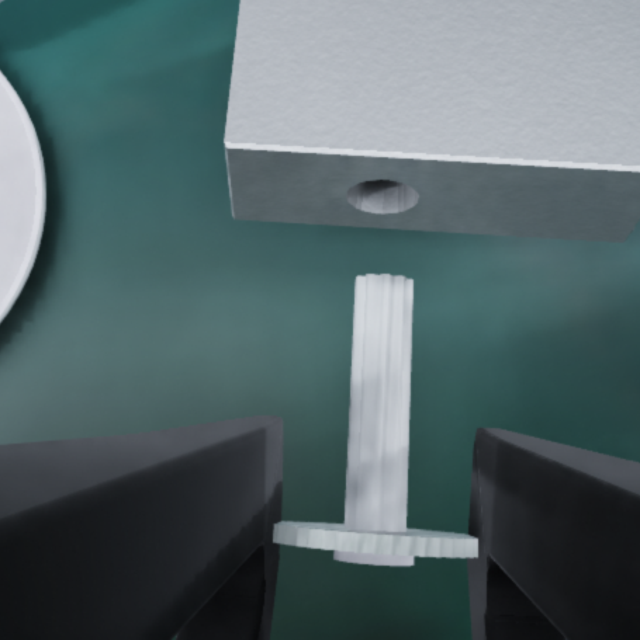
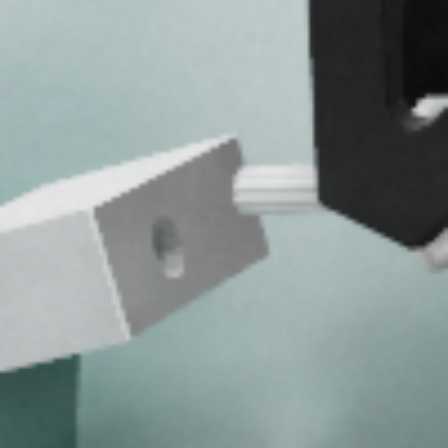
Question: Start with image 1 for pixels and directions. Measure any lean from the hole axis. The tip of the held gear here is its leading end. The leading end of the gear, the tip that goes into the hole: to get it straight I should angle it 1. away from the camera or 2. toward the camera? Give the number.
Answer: 1
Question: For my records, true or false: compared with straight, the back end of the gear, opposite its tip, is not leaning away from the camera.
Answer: False
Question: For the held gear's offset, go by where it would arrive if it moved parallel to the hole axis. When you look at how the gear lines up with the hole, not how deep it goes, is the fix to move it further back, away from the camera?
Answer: Yes
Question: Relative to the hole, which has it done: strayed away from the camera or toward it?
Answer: toward
